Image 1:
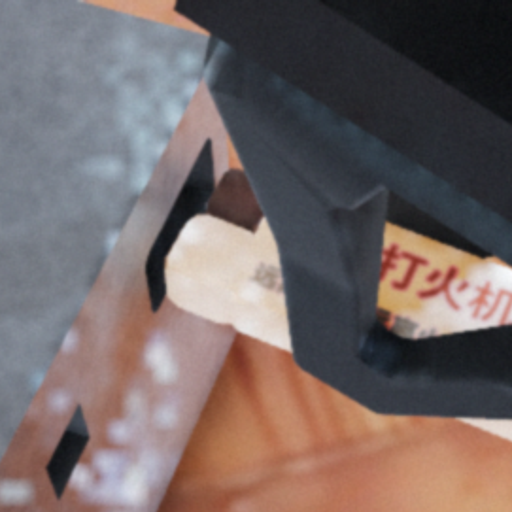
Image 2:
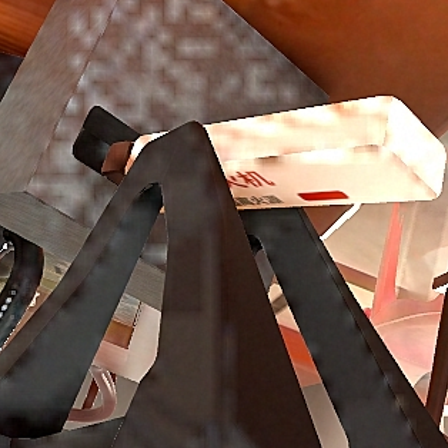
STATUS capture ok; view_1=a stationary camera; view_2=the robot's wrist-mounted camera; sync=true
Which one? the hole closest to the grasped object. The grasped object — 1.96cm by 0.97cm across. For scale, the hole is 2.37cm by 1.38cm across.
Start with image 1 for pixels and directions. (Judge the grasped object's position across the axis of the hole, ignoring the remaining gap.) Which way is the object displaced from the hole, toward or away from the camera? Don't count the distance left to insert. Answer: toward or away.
toward
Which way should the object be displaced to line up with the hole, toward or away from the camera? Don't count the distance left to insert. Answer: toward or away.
away
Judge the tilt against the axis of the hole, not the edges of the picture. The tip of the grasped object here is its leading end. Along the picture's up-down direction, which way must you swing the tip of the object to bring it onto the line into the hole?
Downward
